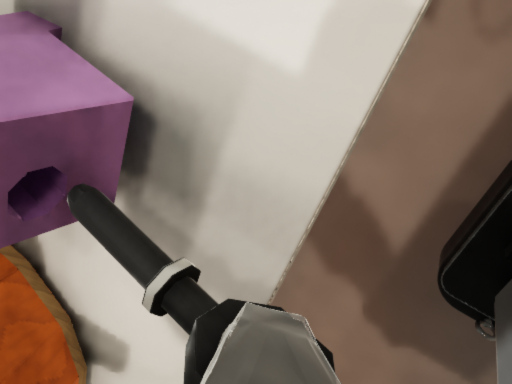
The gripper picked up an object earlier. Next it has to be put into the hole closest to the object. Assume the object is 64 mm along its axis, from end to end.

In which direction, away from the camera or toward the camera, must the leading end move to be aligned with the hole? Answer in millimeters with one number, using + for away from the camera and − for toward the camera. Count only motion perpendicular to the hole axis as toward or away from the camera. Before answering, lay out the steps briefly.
Leading end at (76, 192), hole at (38, 194)
Gap along the axis ≈ 3.8 mm
Pushed straight in, it lands at (66, 182)
Its miss has a component of 9.7 px away from the camera
Scale that way ≈ 3.31 px/mm
Offset = 9.7 / 3.31 = 2.9 mm
Final answer: -2.9

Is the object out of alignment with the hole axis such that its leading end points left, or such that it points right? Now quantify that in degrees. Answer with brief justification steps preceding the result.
Leading end at (76, 192)
30 mm back along its center line: (170, 285)
If it were straight, that would be at (170, 284)
The difference has a component of 1.2 px left
At about 5.64 px/mm, that's 1.2 / 5.64 = 0.2 mm
Its rear end leans asin(0.2 / 30) = 0° that way
Final answer: 0°

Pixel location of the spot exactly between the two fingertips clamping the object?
(273, 335)

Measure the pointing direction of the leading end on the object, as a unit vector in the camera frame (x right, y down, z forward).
[-0.72, -0.56, 0.41]
